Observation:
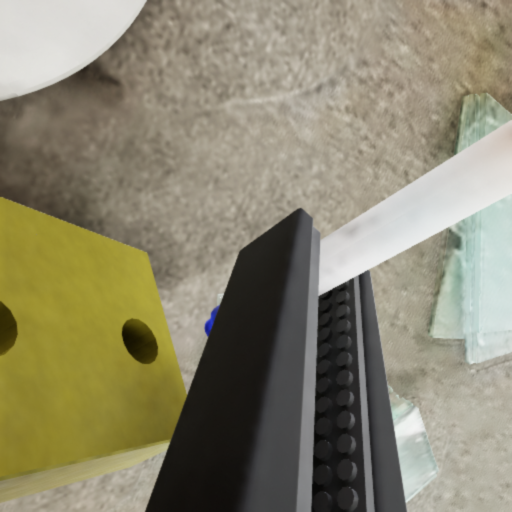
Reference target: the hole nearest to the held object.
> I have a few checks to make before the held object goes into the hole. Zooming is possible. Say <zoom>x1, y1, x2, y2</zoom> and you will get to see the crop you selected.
<zoom>80, 270, 250, 440</zoom>
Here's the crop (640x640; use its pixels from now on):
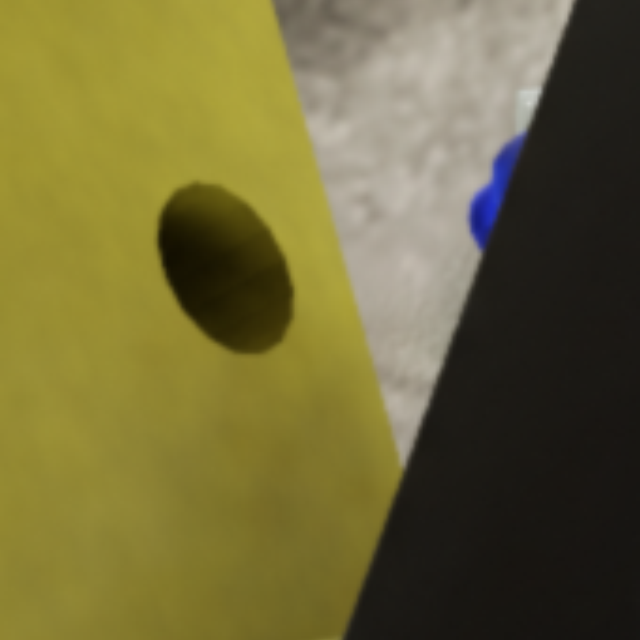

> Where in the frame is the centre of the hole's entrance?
(228, 266)

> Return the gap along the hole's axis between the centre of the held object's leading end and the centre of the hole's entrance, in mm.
19.6 mm

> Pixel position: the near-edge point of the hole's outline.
(172, 294)

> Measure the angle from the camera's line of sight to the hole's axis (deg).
54 deg

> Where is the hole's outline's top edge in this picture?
(184, 184)

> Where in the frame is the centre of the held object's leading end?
(502, 226)

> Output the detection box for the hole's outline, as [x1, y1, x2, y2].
[157, 183, 293, 353]

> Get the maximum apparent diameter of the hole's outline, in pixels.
186 px

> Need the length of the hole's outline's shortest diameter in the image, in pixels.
116 px

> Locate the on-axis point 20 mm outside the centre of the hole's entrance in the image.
(429, 149)

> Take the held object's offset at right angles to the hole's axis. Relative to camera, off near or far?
Far

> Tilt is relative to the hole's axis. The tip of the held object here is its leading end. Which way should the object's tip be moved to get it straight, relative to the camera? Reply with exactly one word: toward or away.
toward

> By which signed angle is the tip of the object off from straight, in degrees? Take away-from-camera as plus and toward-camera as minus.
+18°

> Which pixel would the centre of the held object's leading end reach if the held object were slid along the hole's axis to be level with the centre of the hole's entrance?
(308, 334)

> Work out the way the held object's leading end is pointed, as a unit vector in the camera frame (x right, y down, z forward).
[-0.68, 0.47, 0.56]
